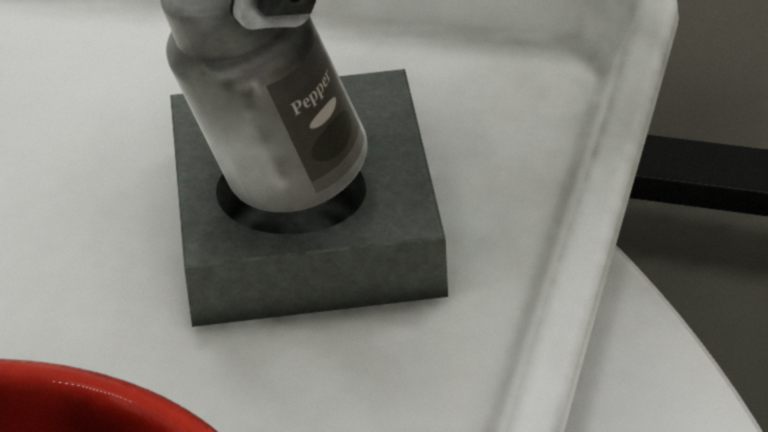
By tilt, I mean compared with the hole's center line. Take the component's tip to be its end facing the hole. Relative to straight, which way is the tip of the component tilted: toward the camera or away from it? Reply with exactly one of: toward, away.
away
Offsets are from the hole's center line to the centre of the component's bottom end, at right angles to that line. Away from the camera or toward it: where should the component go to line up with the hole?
Toward it
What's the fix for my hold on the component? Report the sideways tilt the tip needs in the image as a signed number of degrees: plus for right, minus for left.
-14°
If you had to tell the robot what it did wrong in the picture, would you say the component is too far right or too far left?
I'd say it's too far right.
